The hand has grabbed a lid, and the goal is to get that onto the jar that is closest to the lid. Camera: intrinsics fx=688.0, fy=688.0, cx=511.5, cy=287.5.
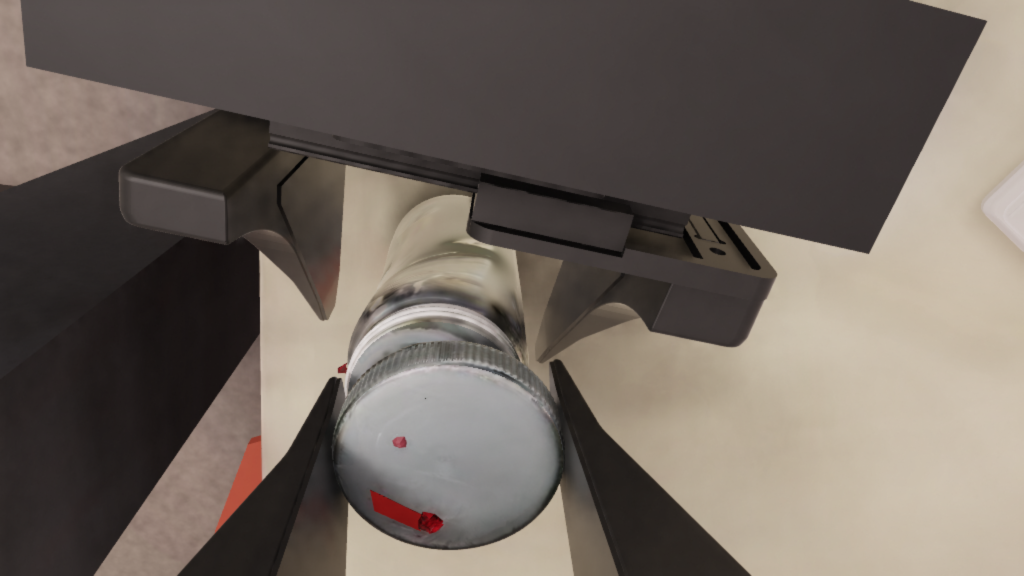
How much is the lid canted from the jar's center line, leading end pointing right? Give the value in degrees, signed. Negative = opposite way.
0

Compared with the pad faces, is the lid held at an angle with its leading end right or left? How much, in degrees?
Right, 3°

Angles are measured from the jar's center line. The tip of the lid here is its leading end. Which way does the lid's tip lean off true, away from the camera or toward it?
Toward

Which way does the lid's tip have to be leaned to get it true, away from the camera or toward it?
Away

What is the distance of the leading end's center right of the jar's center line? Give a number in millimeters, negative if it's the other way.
5
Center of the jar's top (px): (434, 399)
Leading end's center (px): (451, 436)
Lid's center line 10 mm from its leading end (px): (449, 463)
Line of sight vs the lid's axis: 37°
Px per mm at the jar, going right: 3.9
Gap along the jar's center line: 14 mm
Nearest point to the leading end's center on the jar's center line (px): (430, 431)
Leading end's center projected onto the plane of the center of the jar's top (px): (453, 403)
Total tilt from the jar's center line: 2°
